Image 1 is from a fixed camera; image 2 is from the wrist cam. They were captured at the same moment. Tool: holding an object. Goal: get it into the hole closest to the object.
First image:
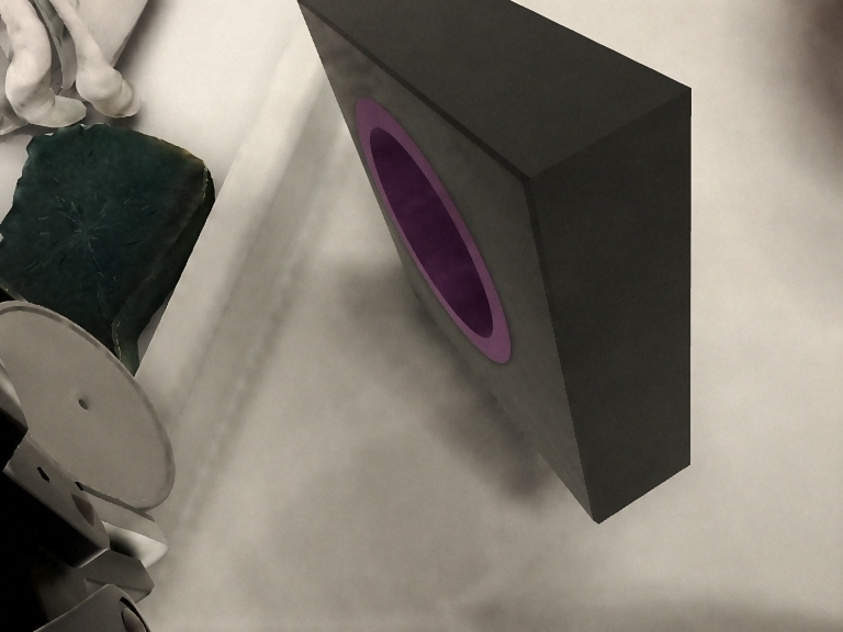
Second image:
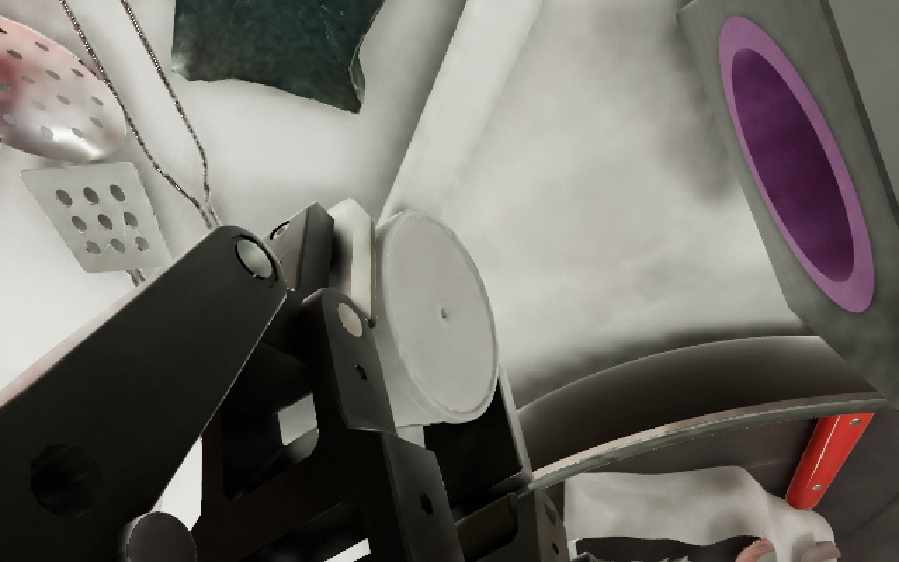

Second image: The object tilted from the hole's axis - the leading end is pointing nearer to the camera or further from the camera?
nearer
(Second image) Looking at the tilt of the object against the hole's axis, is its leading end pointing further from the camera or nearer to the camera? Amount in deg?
nearer, 11°
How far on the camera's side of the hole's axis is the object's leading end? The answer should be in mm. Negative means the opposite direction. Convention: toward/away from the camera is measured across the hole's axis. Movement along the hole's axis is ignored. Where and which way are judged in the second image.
4.9
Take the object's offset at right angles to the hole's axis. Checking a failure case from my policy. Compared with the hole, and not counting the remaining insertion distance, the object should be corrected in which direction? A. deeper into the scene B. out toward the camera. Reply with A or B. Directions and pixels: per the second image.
A
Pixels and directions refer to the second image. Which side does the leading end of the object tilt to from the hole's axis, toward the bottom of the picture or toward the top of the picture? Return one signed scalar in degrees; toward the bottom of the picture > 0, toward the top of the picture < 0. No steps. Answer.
5
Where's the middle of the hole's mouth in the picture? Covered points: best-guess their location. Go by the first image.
(428, 236)
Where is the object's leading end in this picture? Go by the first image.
(88, 400)
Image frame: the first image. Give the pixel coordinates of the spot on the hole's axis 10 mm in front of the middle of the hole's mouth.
(385, 260)
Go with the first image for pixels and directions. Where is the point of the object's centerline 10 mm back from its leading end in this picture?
(45, 432)
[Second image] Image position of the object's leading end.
(448, 311)
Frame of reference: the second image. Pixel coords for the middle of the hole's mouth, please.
(786, 166)
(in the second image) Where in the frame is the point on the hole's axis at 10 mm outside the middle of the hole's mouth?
(732, 189)
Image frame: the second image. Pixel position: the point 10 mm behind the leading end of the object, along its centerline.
(409, 323)
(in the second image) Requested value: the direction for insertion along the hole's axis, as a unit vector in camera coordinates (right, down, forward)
[0.88, -0.38, -0.27]
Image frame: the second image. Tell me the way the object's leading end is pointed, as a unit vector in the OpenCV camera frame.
[0.85, -0.28, -0.45]
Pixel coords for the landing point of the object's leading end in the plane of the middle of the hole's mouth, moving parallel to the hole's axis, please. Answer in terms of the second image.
(794, 167)
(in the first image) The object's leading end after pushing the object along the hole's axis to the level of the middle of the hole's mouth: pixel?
(421, 216)
